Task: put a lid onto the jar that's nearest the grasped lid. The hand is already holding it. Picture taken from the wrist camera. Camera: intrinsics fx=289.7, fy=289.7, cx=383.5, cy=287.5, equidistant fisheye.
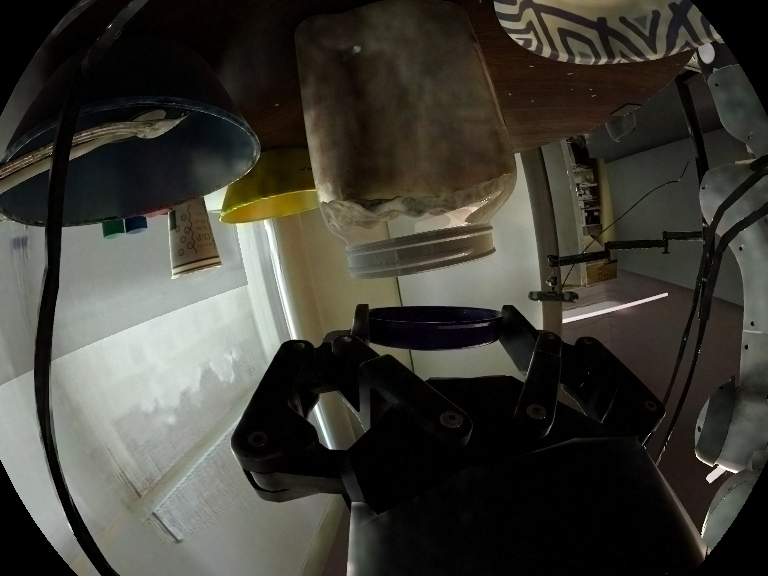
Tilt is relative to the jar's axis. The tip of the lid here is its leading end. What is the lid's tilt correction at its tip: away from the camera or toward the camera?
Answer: The tip needs 10° toward the camera.
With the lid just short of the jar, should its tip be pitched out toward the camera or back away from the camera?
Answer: Out toward the camera
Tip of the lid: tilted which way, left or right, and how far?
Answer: 9° to the right
